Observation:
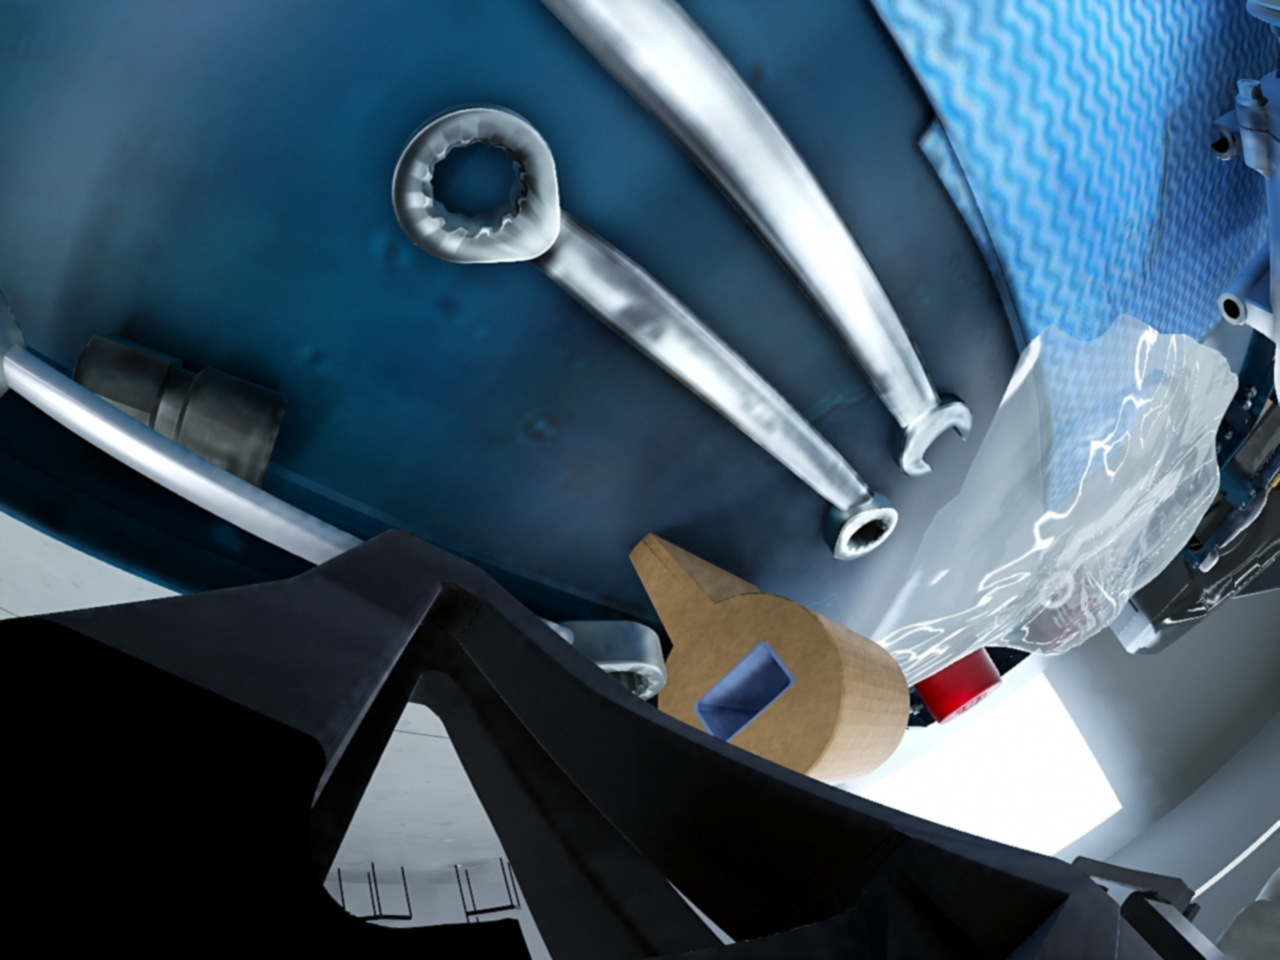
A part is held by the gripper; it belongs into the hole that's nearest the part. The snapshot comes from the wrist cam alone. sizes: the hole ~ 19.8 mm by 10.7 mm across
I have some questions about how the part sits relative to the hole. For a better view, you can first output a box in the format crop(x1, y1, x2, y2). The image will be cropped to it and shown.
crop(540, 590, 830, 880)
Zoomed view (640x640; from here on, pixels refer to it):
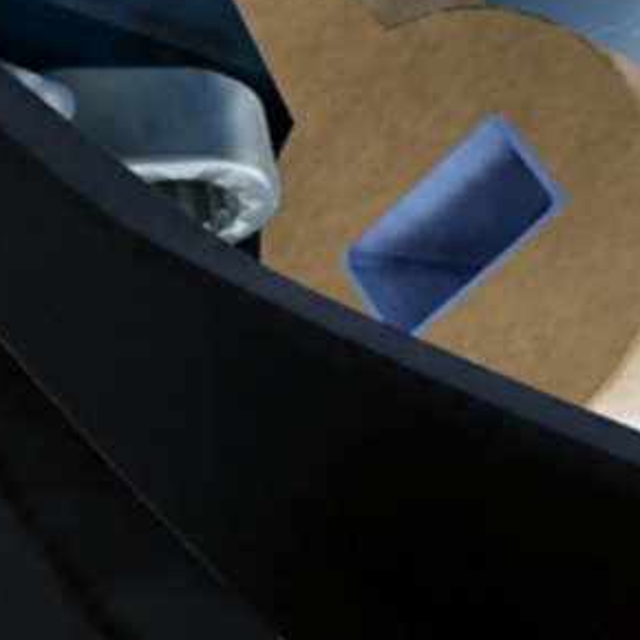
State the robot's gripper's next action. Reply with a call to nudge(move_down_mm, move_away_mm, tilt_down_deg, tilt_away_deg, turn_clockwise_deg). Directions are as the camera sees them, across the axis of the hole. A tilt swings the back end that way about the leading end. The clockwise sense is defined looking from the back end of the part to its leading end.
nudge(-0.1, -4.6, 4, -8, -14)
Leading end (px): [239, 195]
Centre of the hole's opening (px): [445, 231]
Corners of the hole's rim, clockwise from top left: [342, 255], [490, 116], [557, 203], [398, 343]
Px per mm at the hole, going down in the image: 10.9
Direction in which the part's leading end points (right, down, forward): [0.72, 0.44, 0.54]
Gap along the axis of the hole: 24.1 mm
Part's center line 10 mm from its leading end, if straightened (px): [151, 177]
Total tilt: 9°
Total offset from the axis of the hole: 4.6 mm
